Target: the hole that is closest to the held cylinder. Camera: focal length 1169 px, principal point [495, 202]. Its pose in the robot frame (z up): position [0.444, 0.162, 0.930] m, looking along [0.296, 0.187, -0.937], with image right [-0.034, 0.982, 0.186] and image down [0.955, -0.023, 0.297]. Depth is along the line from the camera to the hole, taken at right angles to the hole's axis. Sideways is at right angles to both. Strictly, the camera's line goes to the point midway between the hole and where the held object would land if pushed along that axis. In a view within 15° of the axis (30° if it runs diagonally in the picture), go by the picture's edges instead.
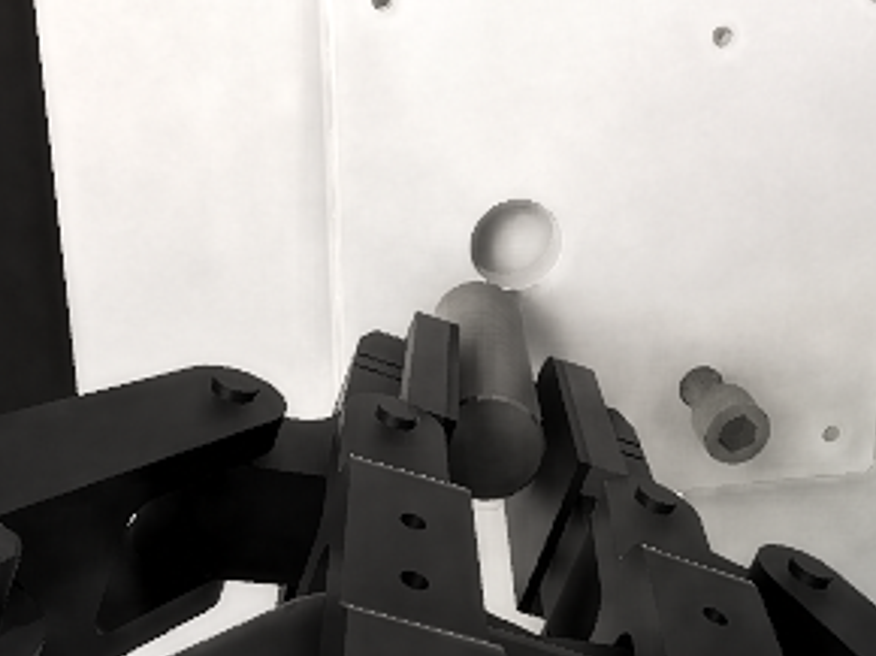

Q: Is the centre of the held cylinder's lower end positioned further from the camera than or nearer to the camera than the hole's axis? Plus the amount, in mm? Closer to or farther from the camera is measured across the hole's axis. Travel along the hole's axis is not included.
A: 6 mm further

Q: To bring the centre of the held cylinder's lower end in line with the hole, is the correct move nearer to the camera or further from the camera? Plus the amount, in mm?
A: 6 mm nearer

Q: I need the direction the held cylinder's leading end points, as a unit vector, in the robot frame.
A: [0.05, 0.14, -0.99]

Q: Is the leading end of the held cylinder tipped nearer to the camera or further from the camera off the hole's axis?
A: further

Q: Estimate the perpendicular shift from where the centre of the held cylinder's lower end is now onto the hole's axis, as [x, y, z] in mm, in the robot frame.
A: [-11.0, 8.7, 0.0]

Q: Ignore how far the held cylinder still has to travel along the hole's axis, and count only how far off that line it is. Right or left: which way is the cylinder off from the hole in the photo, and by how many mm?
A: Left, 13 mm

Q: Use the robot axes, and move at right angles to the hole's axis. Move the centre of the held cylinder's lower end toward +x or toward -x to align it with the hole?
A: -x

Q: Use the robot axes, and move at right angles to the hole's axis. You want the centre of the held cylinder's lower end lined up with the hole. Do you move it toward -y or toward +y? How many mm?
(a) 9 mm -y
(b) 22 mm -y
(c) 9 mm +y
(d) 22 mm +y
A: c

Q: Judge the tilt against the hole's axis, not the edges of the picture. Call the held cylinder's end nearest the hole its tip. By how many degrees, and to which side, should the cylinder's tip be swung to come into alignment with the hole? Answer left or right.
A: 6 degrees, left

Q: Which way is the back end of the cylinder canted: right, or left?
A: It's canted left.

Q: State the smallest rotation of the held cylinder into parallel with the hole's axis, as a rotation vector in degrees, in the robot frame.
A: [-8, 3, 0]
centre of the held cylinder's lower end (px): [477, 323]
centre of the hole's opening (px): [516, 245]
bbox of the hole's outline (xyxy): [470, 200, 561, 288]
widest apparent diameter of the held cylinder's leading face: 90 px
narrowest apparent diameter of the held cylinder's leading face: 84 px
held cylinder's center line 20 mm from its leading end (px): [480, 366]
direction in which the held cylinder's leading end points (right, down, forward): [-0.04, -0.25, 0.97]
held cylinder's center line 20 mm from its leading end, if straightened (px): [498, 371]
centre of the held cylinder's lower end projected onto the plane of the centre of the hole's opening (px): [468, 302]
